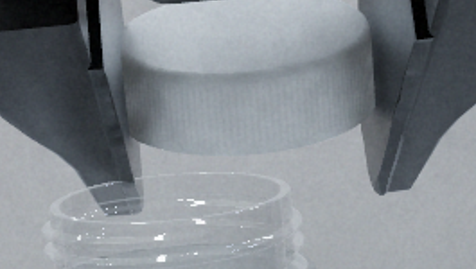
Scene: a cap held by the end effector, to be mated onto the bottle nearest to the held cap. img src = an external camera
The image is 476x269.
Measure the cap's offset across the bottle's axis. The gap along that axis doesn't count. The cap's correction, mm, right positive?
-12.4 mm
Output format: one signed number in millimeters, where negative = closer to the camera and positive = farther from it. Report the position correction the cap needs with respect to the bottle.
-22.7
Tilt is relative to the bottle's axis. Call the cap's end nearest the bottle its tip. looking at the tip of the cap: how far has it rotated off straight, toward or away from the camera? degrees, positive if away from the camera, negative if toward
+11°
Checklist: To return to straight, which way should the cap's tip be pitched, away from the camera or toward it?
The tip should be pitched 11° toward the camera.
